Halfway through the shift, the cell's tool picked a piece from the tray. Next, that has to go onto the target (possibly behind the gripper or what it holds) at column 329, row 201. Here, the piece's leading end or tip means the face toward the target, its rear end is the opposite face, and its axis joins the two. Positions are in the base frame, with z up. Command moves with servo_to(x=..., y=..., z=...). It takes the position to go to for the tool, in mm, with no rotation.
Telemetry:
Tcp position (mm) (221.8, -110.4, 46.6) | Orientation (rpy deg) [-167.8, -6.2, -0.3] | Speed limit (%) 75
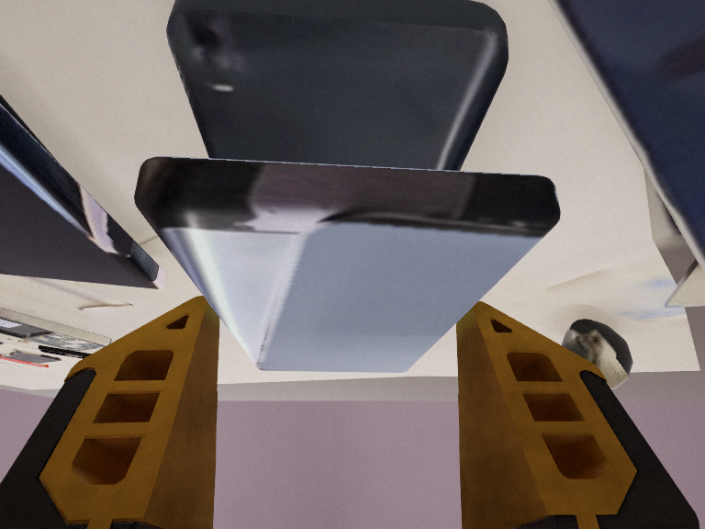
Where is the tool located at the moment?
(221.8, -110.4, 46.6)
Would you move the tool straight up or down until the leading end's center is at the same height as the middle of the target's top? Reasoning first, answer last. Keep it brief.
Now at (221.8, -110.4, 46.6)
Move by (0.0, 0.0, -32.2)
x: 221.8 + 0.0 = 221.8
y: -110.4 + 0.0 = -110.4
z: 46.6 - 32.2 = 14.4
Final answer: servo_to(x=221.8, y=-110.4, z=14.4)
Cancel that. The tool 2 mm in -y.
servo_to(x=221.8, y=-112.4, z=46.6)
